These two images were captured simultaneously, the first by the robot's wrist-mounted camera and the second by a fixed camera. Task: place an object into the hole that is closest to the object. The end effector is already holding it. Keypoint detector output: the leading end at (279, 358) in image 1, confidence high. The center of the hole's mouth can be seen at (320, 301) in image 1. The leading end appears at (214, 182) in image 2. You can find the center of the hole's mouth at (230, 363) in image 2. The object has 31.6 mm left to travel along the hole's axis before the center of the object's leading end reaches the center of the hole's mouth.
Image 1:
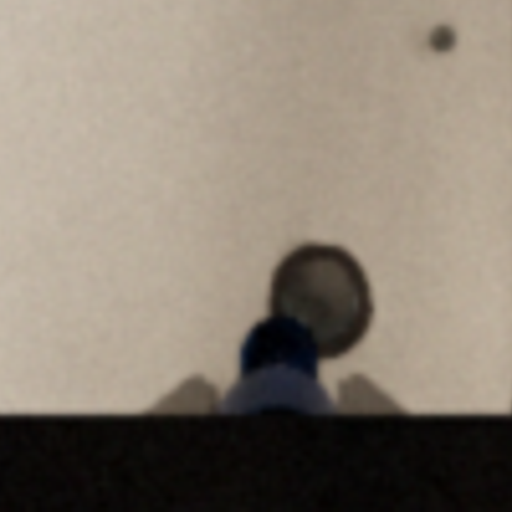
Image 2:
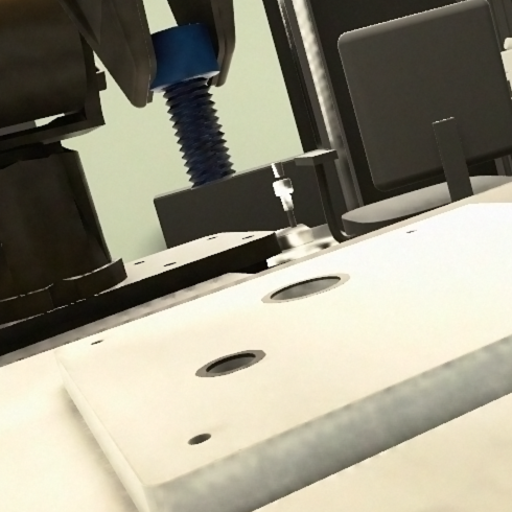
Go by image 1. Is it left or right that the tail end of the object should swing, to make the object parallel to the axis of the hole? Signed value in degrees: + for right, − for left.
-1

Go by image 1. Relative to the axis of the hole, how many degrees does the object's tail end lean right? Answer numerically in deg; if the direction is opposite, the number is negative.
+1

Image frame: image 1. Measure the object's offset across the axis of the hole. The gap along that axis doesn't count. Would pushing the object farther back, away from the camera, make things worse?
No

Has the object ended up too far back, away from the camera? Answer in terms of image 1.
No

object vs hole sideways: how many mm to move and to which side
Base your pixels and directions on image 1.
4 mm, right

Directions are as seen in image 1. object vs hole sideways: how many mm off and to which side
4 mm, left
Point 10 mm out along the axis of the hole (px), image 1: (320, 335)
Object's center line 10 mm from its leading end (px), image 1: (277, 406)
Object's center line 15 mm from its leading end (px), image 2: (187, 95)
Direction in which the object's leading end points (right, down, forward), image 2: [0.28, 0.95, 0.11]
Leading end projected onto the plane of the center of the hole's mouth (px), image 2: (265, 359)
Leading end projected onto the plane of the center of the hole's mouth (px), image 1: (285, 246)

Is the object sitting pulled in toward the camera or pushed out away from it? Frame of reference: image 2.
Pulled in toward the camera, 4 mm.

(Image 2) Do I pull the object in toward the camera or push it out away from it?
Push it out away from the camera, 4 mm.
